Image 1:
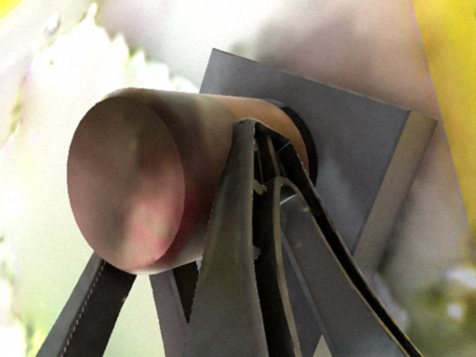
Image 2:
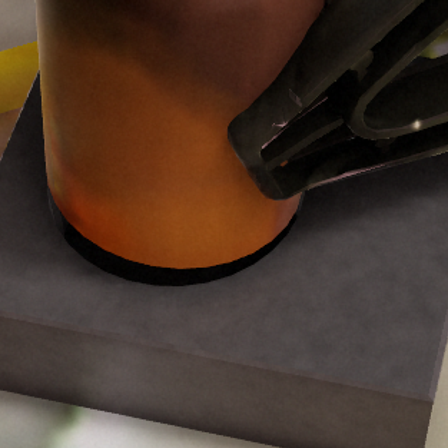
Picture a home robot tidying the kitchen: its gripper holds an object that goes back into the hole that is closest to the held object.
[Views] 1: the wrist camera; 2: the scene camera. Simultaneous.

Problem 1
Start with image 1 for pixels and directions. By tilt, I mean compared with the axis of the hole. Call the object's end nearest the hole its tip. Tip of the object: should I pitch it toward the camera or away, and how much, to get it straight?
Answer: Toward, 3°

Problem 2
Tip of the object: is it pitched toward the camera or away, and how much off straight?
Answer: Away, 3°

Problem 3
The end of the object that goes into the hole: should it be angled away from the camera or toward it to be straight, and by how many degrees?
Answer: Toward the camera, 3°

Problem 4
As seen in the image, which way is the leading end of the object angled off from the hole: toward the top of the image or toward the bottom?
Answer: top

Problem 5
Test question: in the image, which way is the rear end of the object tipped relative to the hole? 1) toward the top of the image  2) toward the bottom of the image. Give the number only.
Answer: 2

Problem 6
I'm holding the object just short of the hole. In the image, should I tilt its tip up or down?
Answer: Down
